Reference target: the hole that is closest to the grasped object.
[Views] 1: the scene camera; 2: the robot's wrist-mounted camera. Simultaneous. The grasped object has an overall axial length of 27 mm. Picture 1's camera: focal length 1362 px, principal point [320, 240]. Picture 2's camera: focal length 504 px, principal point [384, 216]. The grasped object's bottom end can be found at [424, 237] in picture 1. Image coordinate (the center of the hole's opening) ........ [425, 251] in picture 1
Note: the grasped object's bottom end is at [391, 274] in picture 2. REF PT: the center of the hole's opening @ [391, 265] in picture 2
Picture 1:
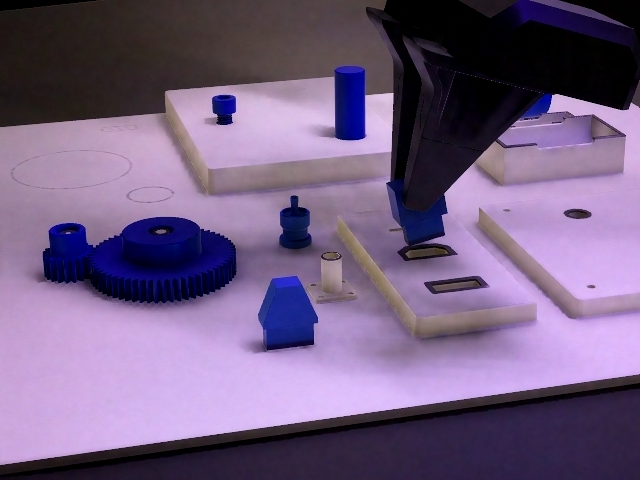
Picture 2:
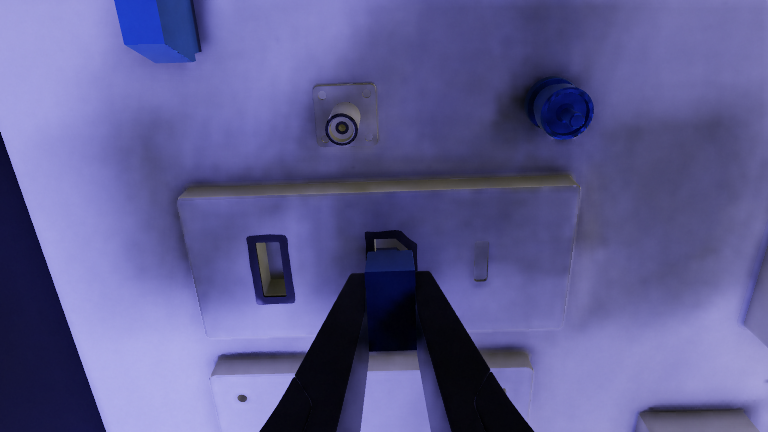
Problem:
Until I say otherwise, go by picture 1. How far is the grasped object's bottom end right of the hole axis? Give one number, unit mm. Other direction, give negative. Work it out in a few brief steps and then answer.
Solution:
Leading end at [424, 237], hole at [425, 251]
Gap along the axis ≈ 6.5 mm
Pushed straight in, it lands at [424, 251]
Its miss has a component of 1.7 px left
Scale that way ≈ 2.36 px/mm
Offset = 1.7 / 2.36 = 0.7 mm
Answer: -0.7
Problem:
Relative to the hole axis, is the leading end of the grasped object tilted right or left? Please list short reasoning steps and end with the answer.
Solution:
Leading end at [424, 237]
10 mm back along its center line: [420, 216]
If it were straight, that would be at [424, 215]
The difference has a component of 4.2 px left
At about 2.38 px/mm, that's 4.2 / 2.38 = 1.8 mm
Its tail end leans asin(1.8 / 10) = 10° that way, so its leading end points right
Answer: Right
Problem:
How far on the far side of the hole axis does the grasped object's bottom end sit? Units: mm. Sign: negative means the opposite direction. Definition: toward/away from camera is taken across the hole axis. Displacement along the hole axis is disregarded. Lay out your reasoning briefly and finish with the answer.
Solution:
Picture 1: leading end at [424, 237], hole at [425, 251]
Picture 2: leading end at [391, 274], hole at [391, 265]
Let g be the gap along the axis, d the offset away from picture 1's camera, and s the offset to the right in picture 1
s ≈ -0.7 mm
In picture 1 it looks 5.8 mm out along the axis: 0.93 g + 0.38 d = 5.8
In picture 2 it looks -0.2 mm across the axis (right is positive): 0.95 d - 0.31 s = -0.2
Solving: g = 6.4 mm, d = -0.4 mm
Answer: -0.4
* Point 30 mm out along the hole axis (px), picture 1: [426, 184]
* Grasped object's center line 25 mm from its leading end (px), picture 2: [391, 309]
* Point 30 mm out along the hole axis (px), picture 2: [392, 325]
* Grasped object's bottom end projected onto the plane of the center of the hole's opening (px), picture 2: [390, 263]
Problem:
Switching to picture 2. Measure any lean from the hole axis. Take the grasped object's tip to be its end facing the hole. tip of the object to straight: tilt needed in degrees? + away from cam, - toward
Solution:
-11°
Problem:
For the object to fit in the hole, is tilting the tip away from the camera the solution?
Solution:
No
